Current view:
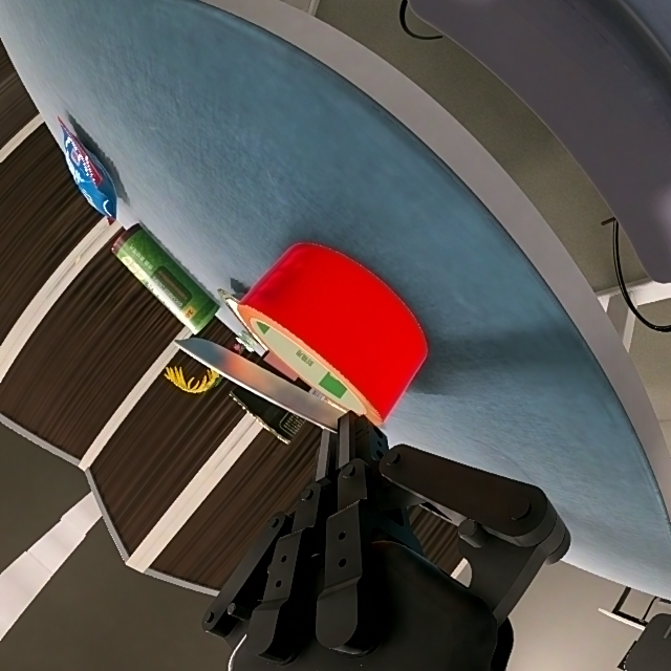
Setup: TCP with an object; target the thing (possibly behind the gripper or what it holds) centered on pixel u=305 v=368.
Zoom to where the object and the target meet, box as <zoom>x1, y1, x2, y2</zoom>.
<zoom>180, 210, 520, 550</zoom>
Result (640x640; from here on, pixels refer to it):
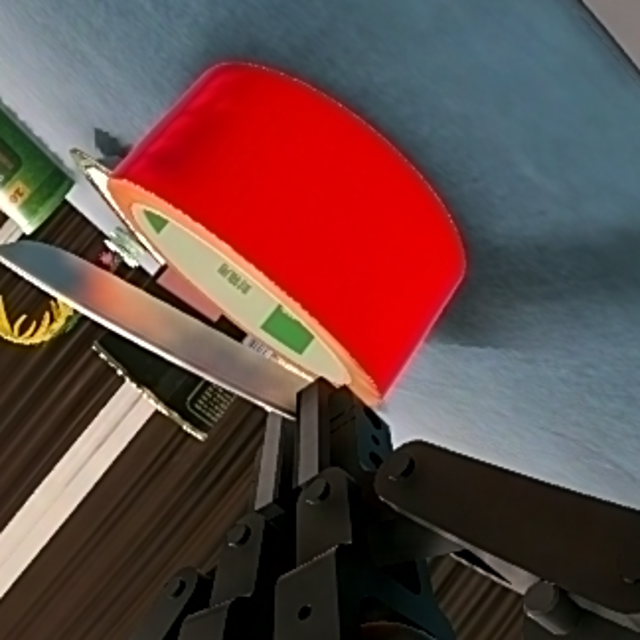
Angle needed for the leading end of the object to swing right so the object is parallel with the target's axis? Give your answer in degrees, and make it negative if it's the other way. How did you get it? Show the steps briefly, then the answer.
Leading end at (196, 324)
10 mm back along its center line: (182, 350)
If it were straight, that would be at (177, 347)
The difference has a component of 6.1 px right
At about 3.04 px/mm, that's 6.1 / 3.04 = 2.0 mm
Its rear end leans asin(2.0 / 10) = 12° that way, so its leading end points left
Answer: +12
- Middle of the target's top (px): (236, 298)
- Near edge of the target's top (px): (261, 272)
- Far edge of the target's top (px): (221, 313)
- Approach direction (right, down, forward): [0.61, -0.74, 0.28]
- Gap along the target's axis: 10.9 mm
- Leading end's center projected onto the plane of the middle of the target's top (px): (217, 299)
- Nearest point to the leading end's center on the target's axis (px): (212, 327)
